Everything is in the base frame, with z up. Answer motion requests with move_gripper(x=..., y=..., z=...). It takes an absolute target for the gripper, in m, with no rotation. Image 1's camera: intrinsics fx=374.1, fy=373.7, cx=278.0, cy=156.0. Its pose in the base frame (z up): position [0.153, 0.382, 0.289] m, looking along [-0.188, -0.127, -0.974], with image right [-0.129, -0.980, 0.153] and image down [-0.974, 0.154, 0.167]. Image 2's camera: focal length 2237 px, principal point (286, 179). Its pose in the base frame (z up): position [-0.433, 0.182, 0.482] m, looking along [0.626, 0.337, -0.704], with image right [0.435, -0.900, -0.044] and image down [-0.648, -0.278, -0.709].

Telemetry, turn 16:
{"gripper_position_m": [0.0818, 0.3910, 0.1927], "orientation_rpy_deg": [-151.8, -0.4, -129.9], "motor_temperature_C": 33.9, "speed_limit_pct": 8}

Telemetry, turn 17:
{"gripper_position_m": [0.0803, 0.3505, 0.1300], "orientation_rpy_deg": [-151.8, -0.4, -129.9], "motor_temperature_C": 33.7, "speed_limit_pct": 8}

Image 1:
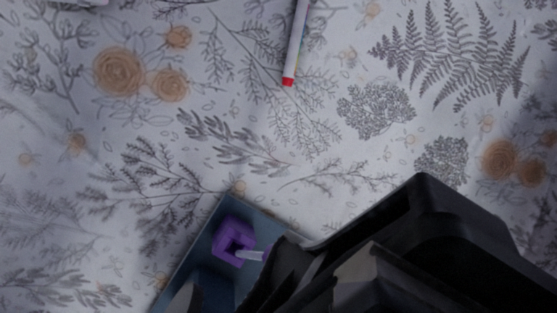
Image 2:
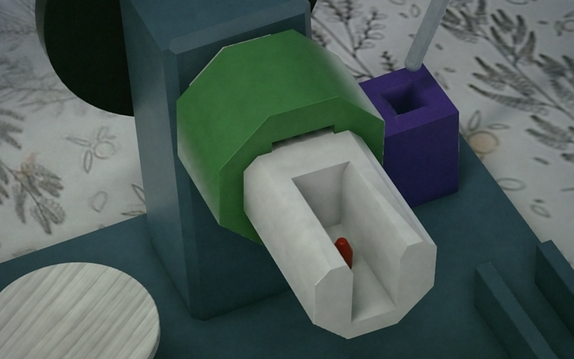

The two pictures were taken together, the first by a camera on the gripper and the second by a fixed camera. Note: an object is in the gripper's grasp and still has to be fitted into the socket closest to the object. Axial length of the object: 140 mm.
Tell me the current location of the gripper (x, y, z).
[0.0803, 0.3505, 0.1300]

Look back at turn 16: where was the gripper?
[0.0818, 0.3910, 0.1927]

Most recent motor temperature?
33.7 C
